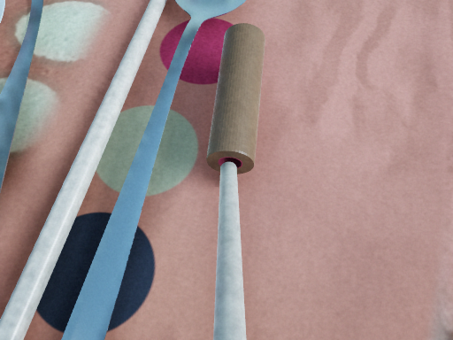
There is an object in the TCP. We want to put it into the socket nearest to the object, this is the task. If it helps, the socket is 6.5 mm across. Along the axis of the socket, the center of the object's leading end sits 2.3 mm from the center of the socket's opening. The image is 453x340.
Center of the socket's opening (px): (230, 163)
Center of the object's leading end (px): (228, 166)
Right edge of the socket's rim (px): (241, 164)
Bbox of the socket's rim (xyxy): [219, 157, 241, 168]
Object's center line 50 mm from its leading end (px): (229, 311)
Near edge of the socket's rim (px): (231, 157)
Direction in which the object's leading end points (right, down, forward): [0.00, -0.55, 0.83]
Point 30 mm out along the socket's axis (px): (218, 264)
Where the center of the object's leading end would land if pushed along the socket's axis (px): (229, 159)
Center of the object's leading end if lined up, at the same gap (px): (229, 170)
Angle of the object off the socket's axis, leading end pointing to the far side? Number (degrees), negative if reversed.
29
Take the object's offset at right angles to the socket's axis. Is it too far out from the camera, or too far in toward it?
Too far in toward the camera, 2.0 mm.
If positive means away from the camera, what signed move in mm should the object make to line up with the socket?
+2.0 mm
